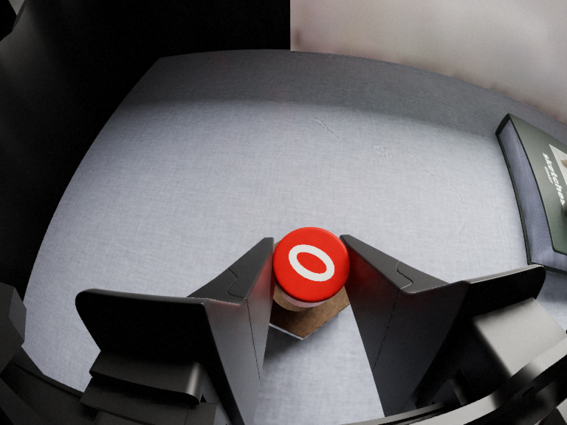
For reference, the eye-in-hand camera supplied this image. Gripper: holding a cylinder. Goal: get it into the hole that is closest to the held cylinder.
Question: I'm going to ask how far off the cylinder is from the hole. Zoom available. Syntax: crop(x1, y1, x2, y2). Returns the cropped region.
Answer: crop(250, 200, 370, 320)
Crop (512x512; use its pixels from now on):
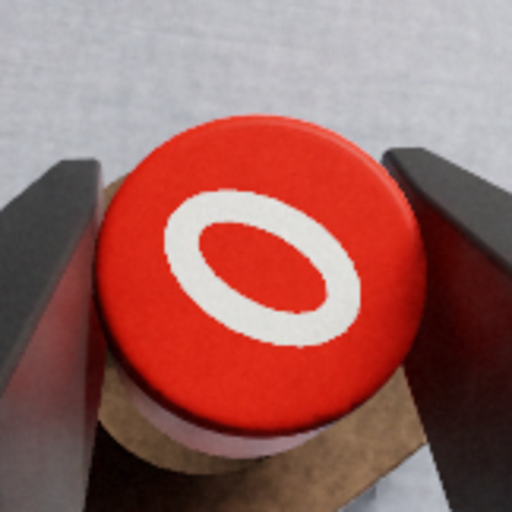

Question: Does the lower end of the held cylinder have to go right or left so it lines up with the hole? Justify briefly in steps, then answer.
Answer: Leading end at (241, 328), hole at (204, 351)
Gap along the axis ≈ 11.3 mm
Pushed straight in, it lands at (235, 355)
Its miss has a component of 31.1 px right
Scale that way ≈ 8.52 px/mm
Offset = 31.1 / 8.52 = 3.7 mm
So: left

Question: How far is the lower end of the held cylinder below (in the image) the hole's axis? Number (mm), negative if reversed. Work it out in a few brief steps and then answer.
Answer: Leading end at (241, 328), hole at (204, 351)
Gap along the axis ≈ 11.3 mm
Pushed straight in, it lands at (235, 355)
Its miss has a component of 4.6 px down in the image
Scale that way ≈ 8.1 px/mm
Offset = 4.6 / 8.1 = 0.6 mm
So: 0.6

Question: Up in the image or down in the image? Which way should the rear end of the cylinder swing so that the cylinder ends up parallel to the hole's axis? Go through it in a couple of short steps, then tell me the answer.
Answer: Leading end at (241, 328)
20 mm back along its center line: (254, 290)
If it were straight, that would be at (253, 269)
The difference has a component of 21.3 px down in the image
At about 10.32 px/mm, that's 21.3 / 10.32 = 2.1 mm
Its rear end leans asin(2.1 / 20) = 6° that way, so its leading end points up in the image
So: up
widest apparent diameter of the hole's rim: 252 px
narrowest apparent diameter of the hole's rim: 238 px
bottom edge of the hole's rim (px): (206, 474)
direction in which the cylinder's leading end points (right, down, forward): [0.03, 0.41, 0.91]
